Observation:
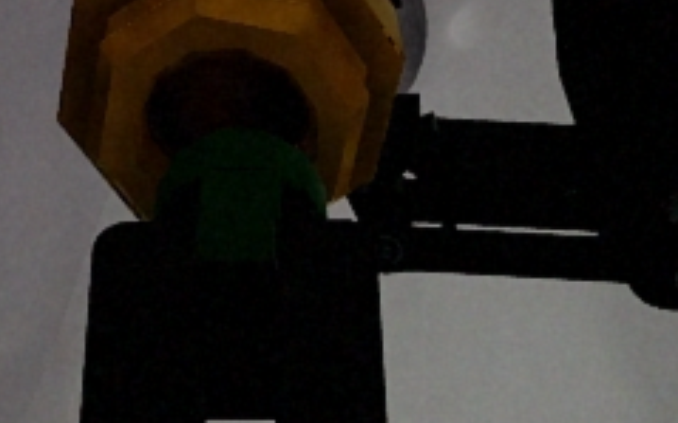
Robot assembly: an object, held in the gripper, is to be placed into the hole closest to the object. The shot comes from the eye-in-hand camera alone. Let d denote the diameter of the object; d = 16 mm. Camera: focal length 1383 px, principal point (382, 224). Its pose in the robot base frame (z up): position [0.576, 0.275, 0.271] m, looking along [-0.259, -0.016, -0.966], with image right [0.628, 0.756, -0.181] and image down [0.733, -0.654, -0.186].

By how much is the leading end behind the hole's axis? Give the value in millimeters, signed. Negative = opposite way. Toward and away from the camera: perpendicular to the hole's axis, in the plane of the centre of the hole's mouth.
3
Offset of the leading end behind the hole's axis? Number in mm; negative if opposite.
3
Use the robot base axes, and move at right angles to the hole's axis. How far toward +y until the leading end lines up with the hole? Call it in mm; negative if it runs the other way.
0
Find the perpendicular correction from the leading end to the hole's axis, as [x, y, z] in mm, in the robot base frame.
[-2.6, 0.3, 2.2]
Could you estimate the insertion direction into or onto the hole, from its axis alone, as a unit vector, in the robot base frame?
[-0.61, 0.25, -0.75]
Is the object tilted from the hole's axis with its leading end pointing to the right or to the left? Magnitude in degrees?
Left, 1 degree
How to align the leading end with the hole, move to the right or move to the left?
Left
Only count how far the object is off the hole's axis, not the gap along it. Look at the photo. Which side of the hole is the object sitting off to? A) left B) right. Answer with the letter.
B
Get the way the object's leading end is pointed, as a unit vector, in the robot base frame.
[-0.62, 0.23, -0.75]
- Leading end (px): (242, 194)
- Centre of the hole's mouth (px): (225, 136)
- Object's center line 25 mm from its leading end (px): (237, 330)
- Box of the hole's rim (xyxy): [137, 54, 313, 213]
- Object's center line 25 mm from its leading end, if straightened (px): (232, 331)
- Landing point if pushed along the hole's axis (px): (244, 160)
